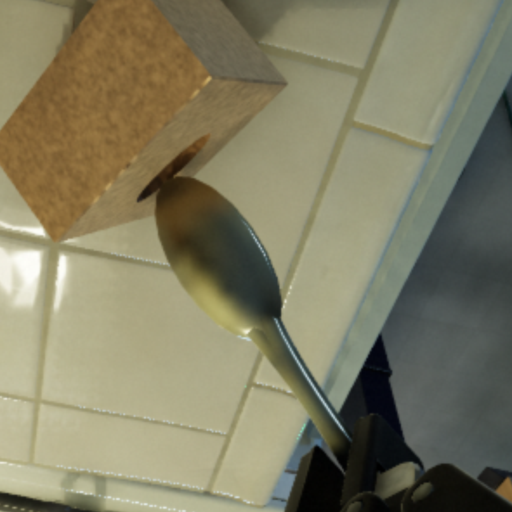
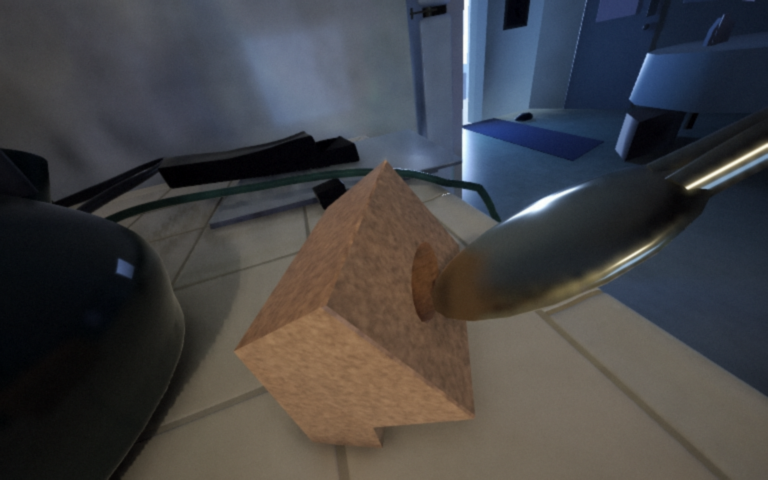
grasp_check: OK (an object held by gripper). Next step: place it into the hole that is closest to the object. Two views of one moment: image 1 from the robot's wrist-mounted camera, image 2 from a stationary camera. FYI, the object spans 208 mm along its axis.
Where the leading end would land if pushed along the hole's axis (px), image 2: [430, 298]
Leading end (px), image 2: [431, 298]
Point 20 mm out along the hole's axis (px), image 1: [210, 219]

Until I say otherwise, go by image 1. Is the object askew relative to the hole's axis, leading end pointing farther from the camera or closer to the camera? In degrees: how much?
Farther, 5°

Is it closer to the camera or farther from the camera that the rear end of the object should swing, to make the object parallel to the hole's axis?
Farther
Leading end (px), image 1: [163, 182]

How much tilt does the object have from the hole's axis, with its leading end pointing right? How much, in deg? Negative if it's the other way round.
2

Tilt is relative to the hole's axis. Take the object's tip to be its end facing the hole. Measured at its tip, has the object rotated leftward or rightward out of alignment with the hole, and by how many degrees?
Rightward, 2°
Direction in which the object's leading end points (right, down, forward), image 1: [-0.55, -0.80, 0.24]
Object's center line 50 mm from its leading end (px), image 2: [631, 198]
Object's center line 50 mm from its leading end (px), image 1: [250, 310]
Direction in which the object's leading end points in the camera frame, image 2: [-0.66, 0.51, 0.55]

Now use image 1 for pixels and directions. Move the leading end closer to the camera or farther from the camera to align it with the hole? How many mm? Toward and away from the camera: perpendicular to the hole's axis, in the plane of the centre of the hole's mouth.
Closer, 5.7 mm

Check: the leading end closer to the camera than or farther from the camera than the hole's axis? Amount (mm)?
Farther, 5.7 mm
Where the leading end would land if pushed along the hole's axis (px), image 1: [163, 181]
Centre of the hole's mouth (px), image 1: [172, 169]
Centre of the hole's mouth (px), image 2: [426, 276]

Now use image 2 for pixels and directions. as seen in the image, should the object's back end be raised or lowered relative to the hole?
it should be lowered.

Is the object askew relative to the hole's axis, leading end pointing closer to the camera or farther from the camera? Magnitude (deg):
Farther, 4°
